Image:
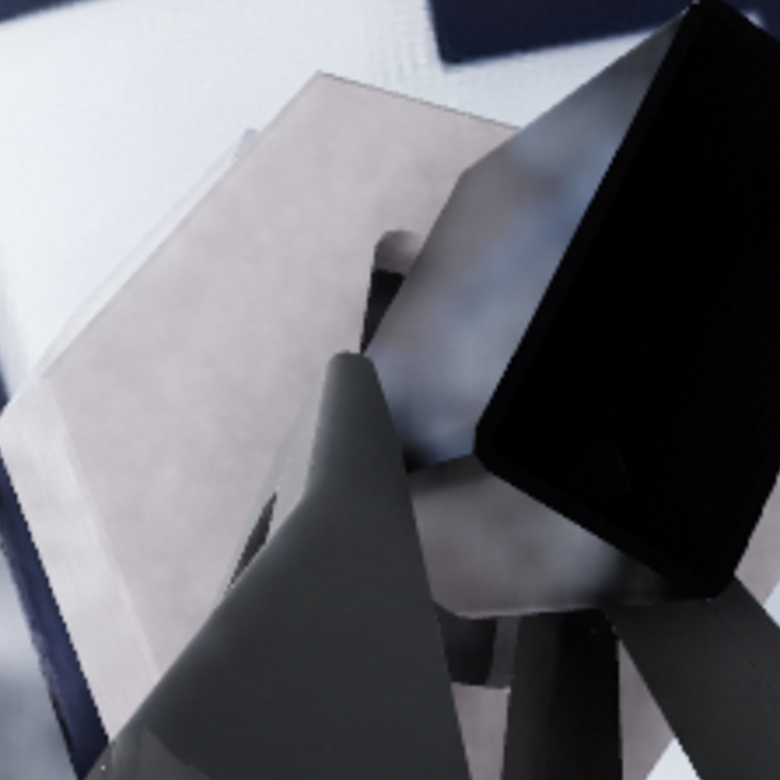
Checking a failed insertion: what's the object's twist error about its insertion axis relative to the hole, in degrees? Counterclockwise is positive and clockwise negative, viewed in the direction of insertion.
-19°
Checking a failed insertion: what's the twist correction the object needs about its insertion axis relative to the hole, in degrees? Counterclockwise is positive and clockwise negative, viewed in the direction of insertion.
19°
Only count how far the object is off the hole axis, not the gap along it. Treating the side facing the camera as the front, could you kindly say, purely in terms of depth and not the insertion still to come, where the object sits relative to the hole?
Behind it
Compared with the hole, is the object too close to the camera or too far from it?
Too far
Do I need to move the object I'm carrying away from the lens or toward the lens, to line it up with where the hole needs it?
I need to move it toward the lens.
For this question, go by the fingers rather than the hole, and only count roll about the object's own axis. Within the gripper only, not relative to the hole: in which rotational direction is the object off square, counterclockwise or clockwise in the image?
Clockwise
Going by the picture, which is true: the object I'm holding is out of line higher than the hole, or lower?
higher
